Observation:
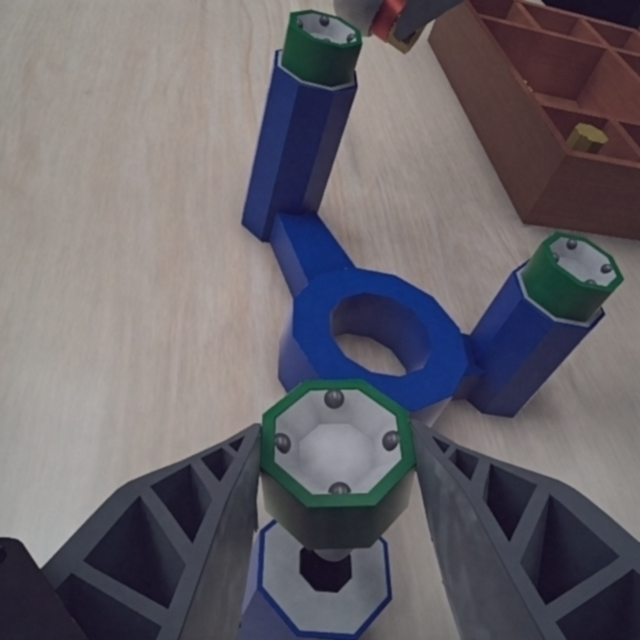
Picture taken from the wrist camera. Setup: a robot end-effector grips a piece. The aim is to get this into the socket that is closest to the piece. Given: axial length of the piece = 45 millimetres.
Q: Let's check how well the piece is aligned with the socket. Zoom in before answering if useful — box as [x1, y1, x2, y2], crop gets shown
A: [270, 420, 490, 640]
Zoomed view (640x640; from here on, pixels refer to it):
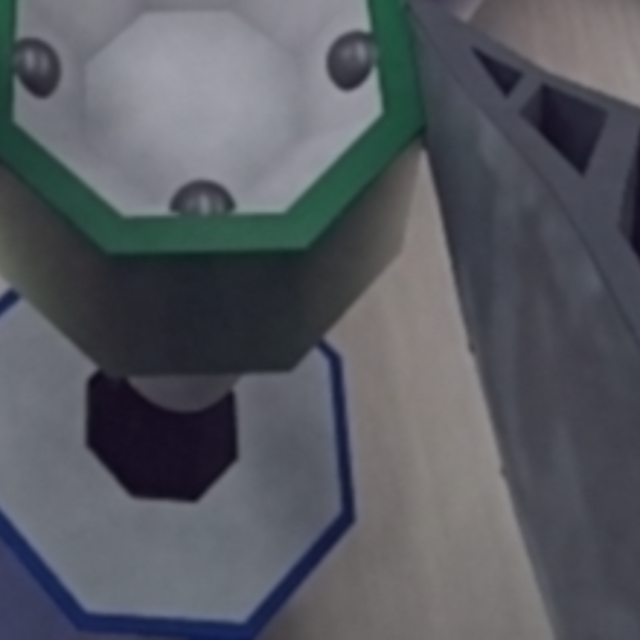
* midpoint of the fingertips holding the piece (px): [192, 110]
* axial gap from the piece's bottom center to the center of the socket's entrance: 12.3 mm

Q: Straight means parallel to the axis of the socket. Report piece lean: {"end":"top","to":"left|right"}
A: {"end":"top","to":"left"}

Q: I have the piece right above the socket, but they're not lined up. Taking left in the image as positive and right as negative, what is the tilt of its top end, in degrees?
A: 15°

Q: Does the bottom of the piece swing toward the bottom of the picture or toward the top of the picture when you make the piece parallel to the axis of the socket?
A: up

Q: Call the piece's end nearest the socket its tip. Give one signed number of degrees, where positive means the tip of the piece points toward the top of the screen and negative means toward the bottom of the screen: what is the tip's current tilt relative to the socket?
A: -3
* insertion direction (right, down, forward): [-0.25, 0.66, 0.71]
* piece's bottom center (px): [182, 357]

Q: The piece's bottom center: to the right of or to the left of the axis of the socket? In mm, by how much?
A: left, 1.5 mm
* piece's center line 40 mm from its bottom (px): [193, 91]
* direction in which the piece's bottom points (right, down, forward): [0.00, 0.72, 0.69]

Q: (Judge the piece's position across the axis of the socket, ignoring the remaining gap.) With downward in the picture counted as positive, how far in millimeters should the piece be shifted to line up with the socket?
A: +0.6 mm

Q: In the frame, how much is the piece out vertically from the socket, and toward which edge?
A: 0.6 mm, toward the top edge
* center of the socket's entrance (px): [162, 419]
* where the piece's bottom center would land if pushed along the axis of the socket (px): [146, 410]
